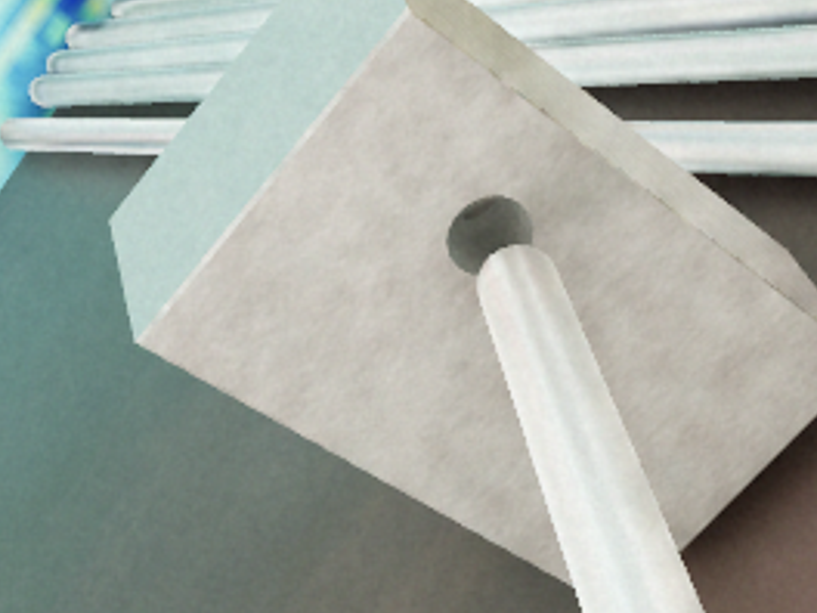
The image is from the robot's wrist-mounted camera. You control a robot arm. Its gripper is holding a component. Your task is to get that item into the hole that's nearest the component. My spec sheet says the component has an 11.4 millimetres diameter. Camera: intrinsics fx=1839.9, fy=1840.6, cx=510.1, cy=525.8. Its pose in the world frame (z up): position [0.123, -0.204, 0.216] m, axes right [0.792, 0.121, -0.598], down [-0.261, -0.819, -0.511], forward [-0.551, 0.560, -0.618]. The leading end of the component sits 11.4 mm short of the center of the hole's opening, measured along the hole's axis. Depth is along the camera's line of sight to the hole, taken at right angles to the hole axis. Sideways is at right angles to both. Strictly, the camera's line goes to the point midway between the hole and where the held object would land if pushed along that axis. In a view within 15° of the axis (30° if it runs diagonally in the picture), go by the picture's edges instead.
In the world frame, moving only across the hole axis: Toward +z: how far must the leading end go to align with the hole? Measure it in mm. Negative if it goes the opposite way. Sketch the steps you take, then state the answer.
Move to the right ≈ -0.3 mm, along [0.86, 0.45, -0.25]
Move further from the camera ≈ -1.5 mm, along [-0.22, -0.12, -0.97]
z: -0.3 × -0.25 + -1.5 × -0.97 = 1.5 mm
=> 1.5

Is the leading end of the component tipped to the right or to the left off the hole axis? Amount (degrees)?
Right, 3°

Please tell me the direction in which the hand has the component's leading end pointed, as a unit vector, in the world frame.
[-0.45, 0.87, -0.18]

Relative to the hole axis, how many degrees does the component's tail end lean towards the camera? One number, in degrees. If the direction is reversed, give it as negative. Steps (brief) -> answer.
If it were straight, the component would be seen about 34° from end-on
It's seen about 25° from end-on
Its tail end leans 34 - 25 = 9° nearer to the camera, so its leading end points further from the camera
=> 9

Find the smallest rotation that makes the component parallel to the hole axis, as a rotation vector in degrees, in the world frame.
[9, 5, 0]

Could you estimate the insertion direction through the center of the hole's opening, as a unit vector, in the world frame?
[-0.47, 0.88, 0.00]
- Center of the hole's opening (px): (490,236)
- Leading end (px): (517,282)
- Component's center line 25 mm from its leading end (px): (545,358)
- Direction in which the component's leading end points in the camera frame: [-0.15, -0.51, 0.85]
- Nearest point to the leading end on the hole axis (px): (510,275)
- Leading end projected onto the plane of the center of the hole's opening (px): (496,243)
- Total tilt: 10°
